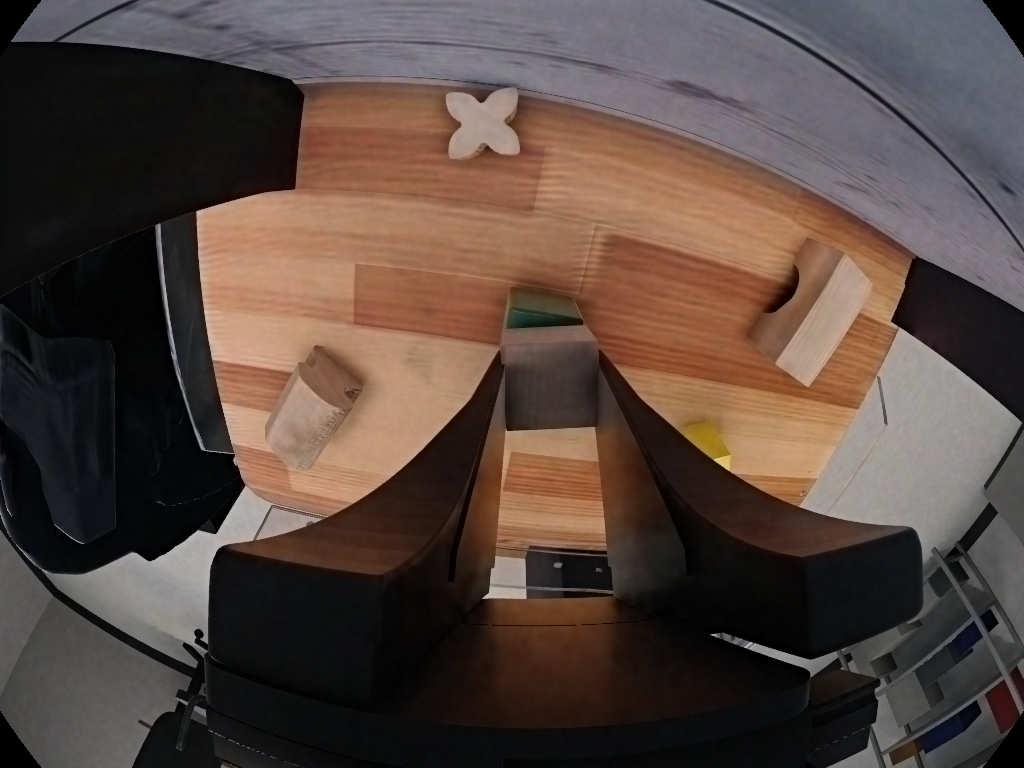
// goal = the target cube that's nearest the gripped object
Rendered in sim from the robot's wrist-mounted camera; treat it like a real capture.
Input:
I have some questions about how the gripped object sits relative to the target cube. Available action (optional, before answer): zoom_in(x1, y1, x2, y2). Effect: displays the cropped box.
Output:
zoom_in(450, 260, 630, 440)
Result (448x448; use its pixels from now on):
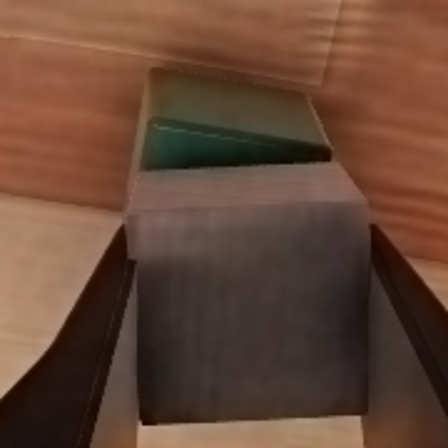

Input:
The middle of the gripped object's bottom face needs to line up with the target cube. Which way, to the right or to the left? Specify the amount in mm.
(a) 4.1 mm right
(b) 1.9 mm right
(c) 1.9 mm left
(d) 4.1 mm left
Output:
c

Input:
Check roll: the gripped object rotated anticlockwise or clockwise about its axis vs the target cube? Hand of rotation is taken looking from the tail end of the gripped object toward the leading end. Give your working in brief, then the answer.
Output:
Across its leading end, its midline runs from (144, 265) to (340, 255)
Matched to the target cube, that would run from (146, 242) to (338, 277)
So it's rolled about 13° anticlockwise
So: Anticlockwise

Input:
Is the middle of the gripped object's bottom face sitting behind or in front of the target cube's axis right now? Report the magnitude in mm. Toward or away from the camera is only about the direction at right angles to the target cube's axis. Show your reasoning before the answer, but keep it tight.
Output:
Leading end at (242, 260), target cube at (224, 223)
Gap along the axis ≈ 3.9 mm
Pushed straight on, it lands at (240, 248)
Its miss has a component of 27.6 px away from the viewer
Scale that way ≈ 5.83 px/mm
Offset = 27.6 / 5.83 = 4.7 mm
So: Behind, 4.7 mm

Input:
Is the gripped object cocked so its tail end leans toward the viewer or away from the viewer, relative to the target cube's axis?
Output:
Toward

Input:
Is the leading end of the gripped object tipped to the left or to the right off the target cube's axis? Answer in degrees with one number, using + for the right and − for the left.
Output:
0
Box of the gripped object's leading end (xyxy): [138, 160, 341, 355]
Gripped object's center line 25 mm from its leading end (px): (250, 312)
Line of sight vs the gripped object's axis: 16°
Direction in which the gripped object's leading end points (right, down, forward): [0.04, -0.31, 0.95]
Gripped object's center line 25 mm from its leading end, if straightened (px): (257, 349)
